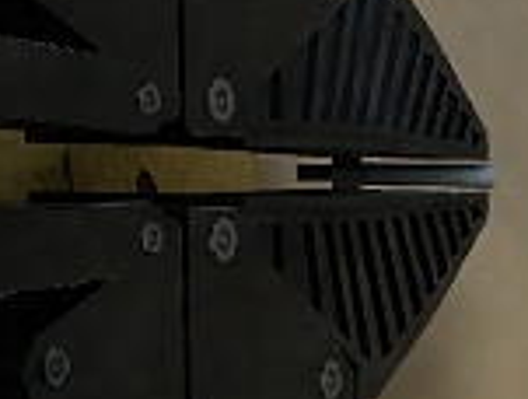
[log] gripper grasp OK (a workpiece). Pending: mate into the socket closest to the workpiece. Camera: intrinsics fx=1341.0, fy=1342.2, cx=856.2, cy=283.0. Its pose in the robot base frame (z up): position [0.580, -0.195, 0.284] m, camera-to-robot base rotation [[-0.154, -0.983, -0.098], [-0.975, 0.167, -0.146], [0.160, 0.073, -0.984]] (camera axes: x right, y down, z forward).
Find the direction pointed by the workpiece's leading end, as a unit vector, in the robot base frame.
[0.18, 0.97, 0.13]

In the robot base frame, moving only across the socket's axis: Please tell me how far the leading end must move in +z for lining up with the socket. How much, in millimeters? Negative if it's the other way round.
-3.6

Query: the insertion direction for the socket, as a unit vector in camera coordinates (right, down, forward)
[-0.98, 0.17, -0.15]

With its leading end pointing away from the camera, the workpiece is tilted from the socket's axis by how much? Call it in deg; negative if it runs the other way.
-7

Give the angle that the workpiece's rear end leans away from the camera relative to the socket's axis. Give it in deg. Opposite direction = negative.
7

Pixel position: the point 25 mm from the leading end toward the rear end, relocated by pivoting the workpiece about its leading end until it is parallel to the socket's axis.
[469, 146]

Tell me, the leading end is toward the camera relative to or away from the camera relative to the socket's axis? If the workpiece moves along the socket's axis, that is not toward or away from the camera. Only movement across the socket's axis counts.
toward

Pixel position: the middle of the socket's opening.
[149, 198]

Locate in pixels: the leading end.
[297, 172]

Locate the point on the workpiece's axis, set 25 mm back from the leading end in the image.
[473, 177]

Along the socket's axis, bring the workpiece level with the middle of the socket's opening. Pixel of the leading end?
[140, 195]

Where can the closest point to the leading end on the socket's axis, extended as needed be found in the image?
[303, 174]

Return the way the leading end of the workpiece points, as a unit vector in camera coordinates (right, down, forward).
[-0.96, -0.01, -0.29]

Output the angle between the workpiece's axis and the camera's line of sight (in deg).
84 degrees
